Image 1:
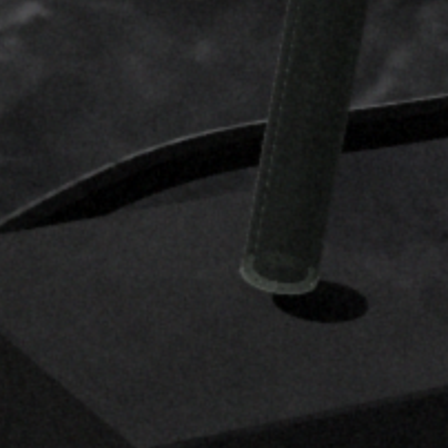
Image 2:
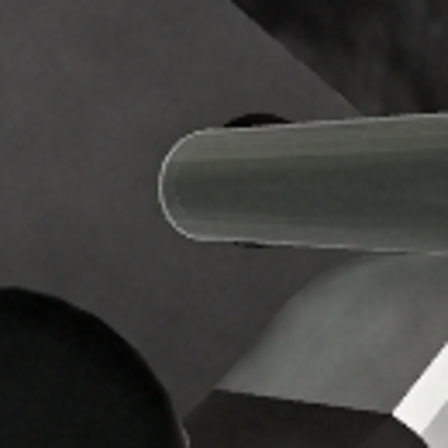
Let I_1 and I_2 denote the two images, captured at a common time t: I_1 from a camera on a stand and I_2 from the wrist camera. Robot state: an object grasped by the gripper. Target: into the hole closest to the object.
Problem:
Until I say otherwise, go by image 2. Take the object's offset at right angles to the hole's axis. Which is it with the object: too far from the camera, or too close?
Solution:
Too close to the camera, 6 mm.

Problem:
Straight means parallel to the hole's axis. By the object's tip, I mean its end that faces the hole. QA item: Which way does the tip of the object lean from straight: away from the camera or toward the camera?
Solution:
The tip leans 4° toward the camera.

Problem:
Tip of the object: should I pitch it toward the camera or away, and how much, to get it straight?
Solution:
Away, 4°
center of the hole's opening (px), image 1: (320, 301)
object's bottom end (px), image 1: (278, 276)
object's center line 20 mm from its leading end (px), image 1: (305, 131)
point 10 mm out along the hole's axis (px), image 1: (328, 228)
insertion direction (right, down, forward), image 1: [-0.07, 0.91, 0.41]
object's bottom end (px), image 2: (208, 184)
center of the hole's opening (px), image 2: (258, 179)
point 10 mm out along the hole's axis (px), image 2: (291, 179)
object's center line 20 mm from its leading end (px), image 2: (289, 183)
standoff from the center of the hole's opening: 2 mm
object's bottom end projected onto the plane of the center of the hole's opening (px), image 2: (201, 184)
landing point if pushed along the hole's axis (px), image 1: (277, 292)
